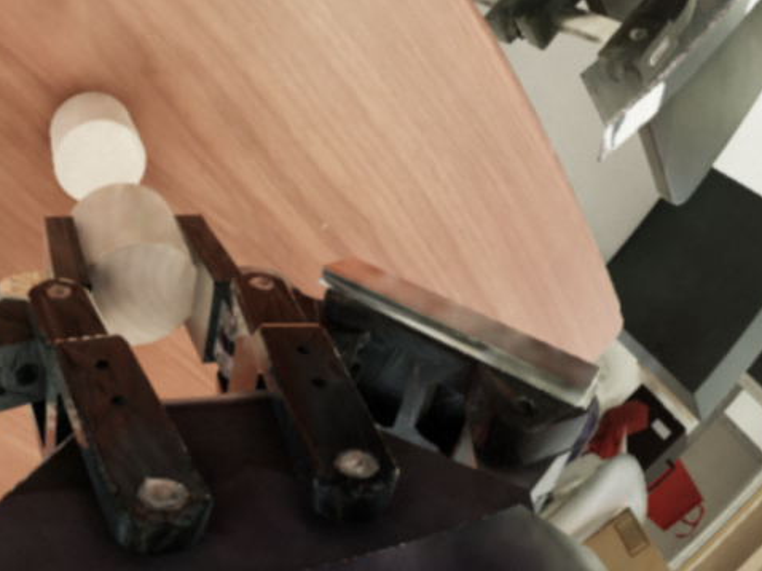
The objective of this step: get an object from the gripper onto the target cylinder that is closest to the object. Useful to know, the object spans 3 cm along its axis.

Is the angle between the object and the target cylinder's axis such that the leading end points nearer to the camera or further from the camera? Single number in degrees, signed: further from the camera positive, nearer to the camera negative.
0
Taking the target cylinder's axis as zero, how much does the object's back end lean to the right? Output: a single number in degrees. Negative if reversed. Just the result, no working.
+1
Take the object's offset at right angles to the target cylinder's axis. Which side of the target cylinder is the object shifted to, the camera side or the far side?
The far side, 3 mm.
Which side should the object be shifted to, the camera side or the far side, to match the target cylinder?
The camera side, 3 mm.
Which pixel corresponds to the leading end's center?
[119, 231]
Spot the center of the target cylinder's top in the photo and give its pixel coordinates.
[100, 163]
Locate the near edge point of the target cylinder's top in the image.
[88, 121]
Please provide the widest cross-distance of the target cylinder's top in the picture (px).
93 px
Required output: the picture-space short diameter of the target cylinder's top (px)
84 px
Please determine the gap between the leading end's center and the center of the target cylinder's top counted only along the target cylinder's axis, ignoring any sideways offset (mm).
38 mm
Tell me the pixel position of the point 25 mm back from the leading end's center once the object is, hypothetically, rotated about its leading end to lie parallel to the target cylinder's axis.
[133, 283]
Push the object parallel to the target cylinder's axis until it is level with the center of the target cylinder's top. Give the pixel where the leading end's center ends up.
[103, 172]
